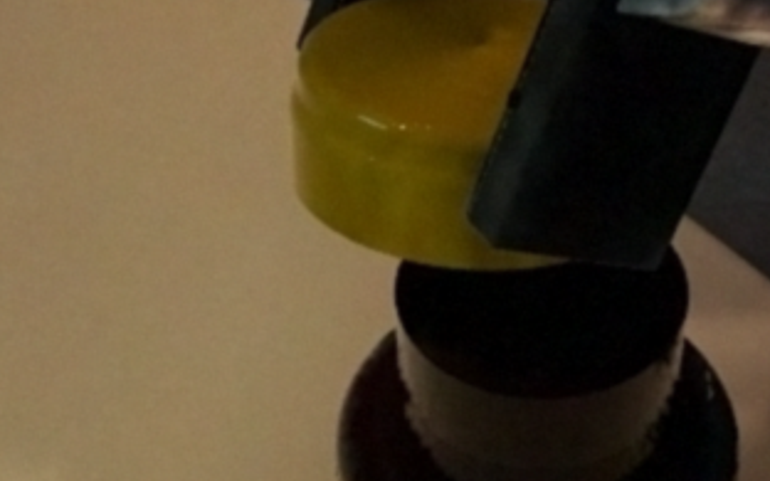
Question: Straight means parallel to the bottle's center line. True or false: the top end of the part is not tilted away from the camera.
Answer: False
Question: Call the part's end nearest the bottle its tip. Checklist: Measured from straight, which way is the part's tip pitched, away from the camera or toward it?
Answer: The tip is pitched 13° toward the camera.
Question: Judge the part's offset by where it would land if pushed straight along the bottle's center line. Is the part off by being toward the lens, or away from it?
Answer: Away from the lens, 9.8 mm.
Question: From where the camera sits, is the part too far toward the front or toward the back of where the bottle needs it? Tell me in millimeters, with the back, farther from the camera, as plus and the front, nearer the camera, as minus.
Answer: +9.8 mm
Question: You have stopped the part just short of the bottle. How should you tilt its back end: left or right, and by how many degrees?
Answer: Left, 5°
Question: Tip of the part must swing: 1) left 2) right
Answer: 2
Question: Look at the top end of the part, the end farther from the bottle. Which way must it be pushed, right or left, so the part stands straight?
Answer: Left
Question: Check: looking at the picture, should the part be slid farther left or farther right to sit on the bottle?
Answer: Farther right
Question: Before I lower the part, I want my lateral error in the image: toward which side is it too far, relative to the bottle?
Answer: The left.
